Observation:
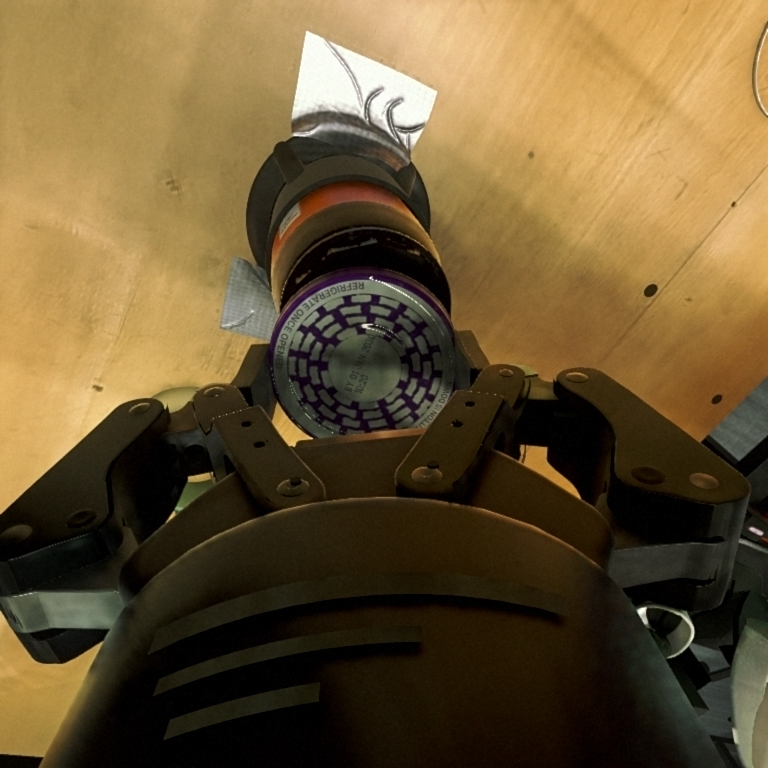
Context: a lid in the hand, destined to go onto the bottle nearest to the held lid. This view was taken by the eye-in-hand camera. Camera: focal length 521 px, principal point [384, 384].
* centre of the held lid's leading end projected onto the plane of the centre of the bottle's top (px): [361, 351]
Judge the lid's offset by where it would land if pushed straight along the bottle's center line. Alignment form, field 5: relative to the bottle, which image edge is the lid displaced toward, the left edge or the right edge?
Left edge
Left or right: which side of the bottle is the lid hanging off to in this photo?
left
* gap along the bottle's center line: 7.8 mm
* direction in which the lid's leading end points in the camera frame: [-0.04, -0.40, 0.92]
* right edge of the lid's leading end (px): [456, 336]
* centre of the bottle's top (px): [371, 326]
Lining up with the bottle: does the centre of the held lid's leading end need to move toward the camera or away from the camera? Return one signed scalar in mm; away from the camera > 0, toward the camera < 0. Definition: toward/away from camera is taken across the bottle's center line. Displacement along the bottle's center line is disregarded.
-8.8
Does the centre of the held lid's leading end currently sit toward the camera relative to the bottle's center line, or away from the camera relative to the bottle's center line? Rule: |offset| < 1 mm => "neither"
away
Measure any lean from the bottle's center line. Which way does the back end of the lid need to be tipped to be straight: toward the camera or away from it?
The back end needs to be tipped away from the camera.
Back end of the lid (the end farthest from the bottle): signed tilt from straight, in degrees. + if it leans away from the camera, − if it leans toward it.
-10°
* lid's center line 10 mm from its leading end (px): [365, 371]
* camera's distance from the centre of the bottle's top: 18.9 cm
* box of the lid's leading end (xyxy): [269, 266, 458, 443]
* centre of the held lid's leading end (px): [364, 361]
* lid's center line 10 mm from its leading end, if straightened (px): [368, 375]
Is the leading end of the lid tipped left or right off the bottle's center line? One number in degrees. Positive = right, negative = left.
4
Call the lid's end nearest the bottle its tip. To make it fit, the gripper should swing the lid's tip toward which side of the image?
Left
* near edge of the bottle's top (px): [348, 246]
